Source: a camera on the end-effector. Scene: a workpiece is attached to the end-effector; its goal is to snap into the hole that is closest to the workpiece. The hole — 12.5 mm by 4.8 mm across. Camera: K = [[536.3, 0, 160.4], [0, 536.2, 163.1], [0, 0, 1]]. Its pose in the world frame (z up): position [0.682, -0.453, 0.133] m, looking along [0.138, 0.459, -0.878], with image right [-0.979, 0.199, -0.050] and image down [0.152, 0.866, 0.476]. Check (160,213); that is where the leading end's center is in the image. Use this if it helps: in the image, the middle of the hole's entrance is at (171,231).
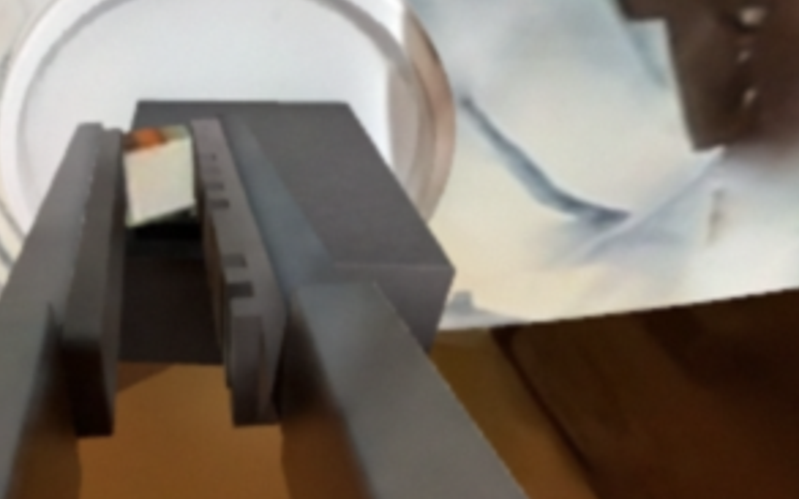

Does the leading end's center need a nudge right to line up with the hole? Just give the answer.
Yes
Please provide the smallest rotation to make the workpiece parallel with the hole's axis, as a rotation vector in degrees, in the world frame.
[0, 0, 0]
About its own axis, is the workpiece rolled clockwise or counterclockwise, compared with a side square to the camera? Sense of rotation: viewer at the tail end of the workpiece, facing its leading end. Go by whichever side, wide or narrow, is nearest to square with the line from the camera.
Counterclockwise
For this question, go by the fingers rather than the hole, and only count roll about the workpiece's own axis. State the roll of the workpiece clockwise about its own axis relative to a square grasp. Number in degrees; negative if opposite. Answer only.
-15
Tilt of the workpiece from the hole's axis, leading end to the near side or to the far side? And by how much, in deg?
0°
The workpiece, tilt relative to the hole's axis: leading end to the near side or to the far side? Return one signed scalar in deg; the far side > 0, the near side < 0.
0
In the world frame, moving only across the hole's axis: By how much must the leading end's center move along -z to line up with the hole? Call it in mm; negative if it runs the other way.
+0.5
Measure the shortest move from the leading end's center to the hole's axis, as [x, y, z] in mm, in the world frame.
[-1.6, 0.3, -0.5]
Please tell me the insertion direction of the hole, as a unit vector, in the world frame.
[0.19, 0.98, 0.00]
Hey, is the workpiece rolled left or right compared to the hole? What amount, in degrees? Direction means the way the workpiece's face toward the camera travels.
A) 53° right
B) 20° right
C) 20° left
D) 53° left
B
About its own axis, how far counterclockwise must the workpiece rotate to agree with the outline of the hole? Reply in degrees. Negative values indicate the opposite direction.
-20
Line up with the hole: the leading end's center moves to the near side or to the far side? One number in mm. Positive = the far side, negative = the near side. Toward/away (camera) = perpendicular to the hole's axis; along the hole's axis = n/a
+0.4
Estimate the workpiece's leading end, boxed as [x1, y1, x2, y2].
[122, 201, 199, 227]
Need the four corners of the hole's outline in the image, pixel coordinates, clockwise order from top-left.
(134,221), (209,223), (210,241), (131,238)
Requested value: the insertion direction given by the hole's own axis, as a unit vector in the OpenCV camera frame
[0.01, 0.88, 0.48]
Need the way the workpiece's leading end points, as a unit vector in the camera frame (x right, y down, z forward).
[0.01, 0.88, 0.48]
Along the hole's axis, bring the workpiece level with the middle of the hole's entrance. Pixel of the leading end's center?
(161,232)
